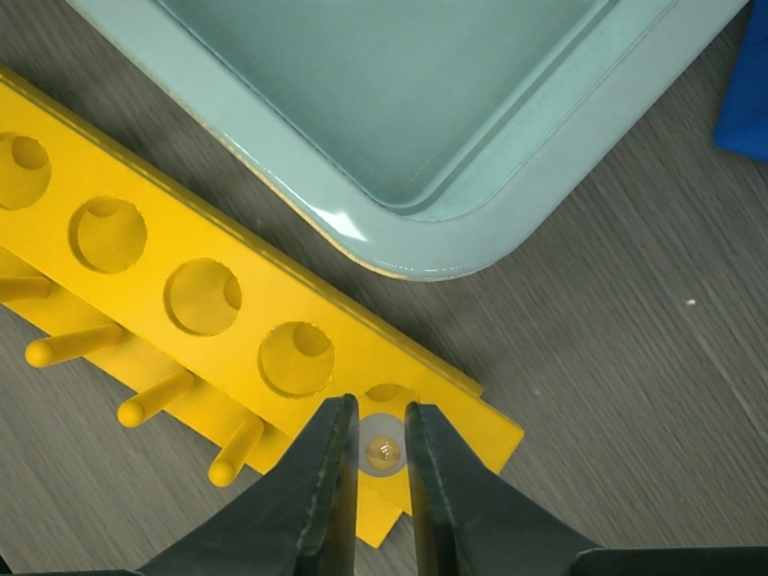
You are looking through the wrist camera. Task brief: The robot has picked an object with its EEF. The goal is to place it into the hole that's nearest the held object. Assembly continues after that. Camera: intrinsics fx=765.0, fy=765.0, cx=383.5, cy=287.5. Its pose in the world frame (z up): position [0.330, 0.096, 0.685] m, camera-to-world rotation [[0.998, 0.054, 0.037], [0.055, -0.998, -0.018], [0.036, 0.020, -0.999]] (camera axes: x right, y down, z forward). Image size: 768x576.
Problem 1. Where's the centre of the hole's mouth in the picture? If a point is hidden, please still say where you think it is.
(389, 421)
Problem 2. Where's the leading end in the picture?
(383, 453)
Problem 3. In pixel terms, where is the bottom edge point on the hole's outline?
(389, 459)
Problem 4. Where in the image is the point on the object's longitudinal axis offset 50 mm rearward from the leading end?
(381, 448)
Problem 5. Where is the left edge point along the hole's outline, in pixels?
(351, 422)
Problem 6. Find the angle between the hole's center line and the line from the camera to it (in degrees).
11°
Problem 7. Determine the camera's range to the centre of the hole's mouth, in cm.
22.2 cm
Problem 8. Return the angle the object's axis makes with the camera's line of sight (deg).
1°
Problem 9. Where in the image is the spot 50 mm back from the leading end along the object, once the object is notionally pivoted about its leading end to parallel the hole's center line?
(391, 508)
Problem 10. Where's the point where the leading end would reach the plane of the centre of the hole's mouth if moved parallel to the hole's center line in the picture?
(383, 451)
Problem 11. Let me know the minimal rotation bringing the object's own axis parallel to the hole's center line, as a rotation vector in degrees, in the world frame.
[14, 3, 0]
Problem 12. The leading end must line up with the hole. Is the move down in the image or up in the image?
up
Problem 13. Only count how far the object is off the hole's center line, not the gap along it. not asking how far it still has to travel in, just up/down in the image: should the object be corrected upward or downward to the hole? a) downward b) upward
b
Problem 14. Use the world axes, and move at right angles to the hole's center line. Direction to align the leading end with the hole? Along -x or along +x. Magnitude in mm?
+x, 1.4 mm
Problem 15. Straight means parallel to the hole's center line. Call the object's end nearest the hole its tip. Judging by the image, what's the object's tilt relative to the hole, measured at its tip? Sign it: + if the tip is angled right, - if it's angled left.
2°
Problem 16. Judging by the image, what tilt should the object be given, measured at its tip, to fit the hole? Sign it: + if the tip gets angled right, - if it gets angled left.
-2°
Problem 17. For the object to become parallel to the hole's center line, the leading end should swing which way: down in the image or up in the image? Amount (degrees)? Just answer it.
up, 15°
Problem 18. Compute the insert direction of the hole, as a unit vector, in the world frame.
[0.00, 0.00, -1.00]
